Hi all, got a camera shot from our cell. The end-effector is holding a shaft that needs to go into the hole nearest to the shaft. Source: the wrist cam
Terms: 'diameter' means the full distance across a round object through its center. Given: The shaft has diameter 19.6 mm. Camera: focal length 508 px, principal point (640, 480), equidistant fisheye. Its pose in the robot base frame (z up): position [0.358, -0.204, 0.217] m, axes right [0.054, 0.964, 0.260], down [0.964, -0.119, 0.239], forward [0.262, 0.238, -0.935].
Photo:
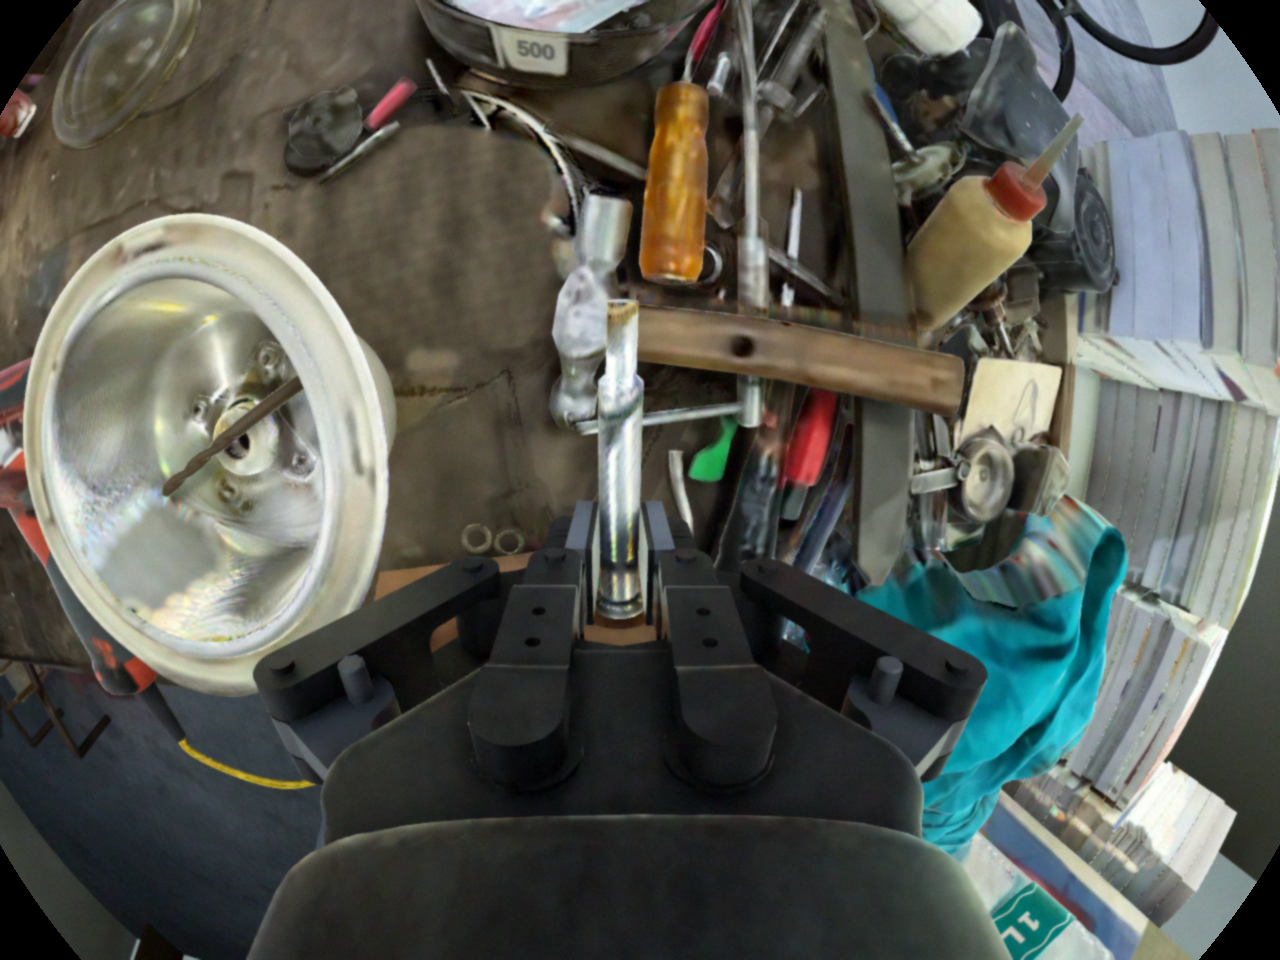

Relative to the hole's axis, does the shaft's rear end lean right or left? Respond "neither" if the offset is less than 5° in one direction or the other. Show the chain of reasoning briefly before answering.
Leading end at (619, 601)
50 mm back along its center line: (619, 466)
If it were straight, that would be at (616, 454)
The difference has a component of 3.4 px right
At about 3.4 px/mm, that's 3.4 / 3.4 = 1.0 mm
Its rear end leans asin(1.0 / 50) = 1° that way, so its leading end points left
Final answer: neither

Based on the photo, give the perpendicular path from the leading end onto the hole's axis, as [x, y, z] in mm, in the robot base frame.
[0.0, 0.1, 0.3]

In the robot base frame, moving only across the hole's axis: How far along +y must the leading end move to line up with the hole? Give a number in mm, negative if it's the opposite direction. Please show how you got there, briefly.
Move right ≈ 0.1 mm, along [0.05, 0.98, 0.21]
Move farther from the camera ≈ -0.3 mm, along [0.01, 0.21, -0.98]
y: 0.1 × 0.98 + -0.3 × 0.21 = 0.0 mm
Final answer: 0.0

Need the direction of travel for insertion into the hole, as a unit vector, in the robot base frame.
[1.00, -0.05, 0.00]

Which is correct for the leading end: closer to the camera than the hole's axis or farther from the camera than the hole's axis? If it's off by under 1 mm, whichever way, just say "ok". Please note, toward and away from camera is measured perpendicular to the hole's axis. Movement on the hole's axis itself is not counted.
ok

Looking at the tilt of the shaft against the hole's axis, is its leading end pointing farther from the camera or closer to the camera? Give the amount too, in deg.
farther, 13°

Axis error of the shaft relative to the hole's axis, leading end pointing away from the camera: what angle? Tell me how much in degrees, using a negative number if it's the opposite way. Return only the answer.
13

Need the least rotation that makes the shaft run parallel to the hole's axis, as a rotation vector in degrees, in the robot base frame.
[-1, -13, -2]
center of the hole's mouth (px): (619, 611)
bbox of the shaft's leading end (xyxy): [590, 582, 647, 621]
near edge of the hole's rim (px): (620, 629)
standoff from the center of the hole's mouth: 3.7 mm
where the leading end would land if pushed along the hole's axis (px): (619, 610)
